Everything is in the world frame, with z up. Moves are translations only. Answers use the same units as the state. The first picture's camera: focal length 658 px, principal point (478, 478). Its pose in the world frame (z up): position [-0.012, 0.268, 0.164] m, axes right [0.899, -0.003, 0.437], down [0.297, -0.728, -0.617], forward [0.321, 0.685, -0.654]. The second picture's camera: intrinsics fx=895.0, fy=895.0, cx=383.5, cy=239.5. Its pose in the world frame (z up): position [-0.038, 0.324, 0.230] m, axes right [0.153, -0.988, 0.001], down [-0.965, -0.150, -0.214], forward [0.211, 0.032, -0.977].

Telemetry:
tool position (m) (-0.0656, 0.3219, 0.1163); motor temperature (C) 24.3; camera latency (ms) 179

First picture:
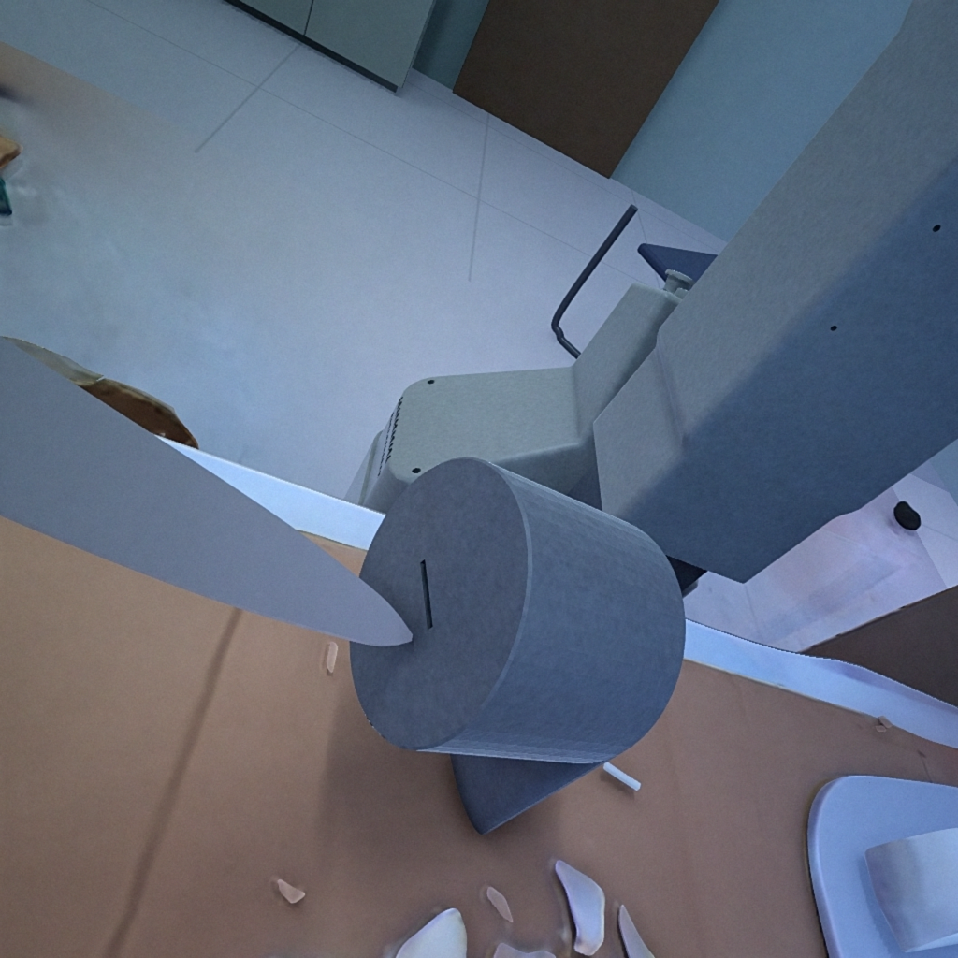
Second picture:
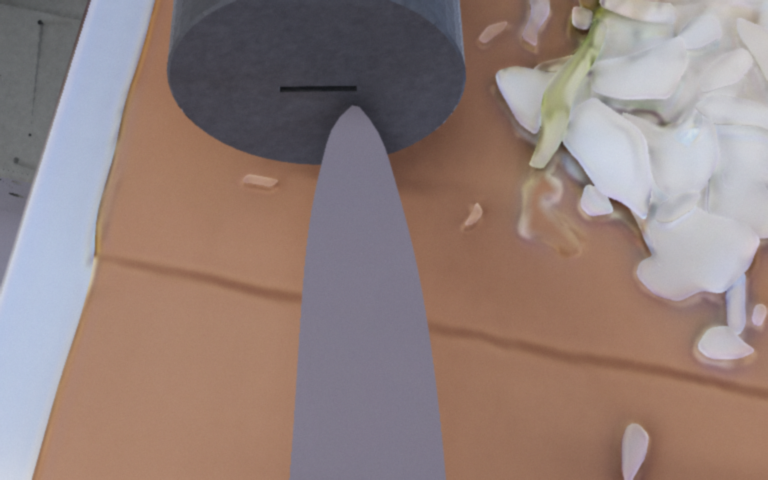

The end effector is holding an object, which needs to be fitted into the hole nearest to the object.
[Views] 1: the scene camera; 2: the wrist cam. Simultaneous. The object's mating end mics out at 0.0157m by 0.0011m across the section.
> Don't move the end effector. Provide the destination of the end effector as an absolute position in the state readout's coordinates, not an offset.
(-0.0656, 0.3219, 0.1163)
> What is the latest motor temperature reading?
24.3 C
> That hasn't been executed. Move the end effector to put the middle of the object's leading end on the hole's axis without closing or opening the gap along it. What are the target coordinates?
(-0.0654, 0.3297, 0.1226)
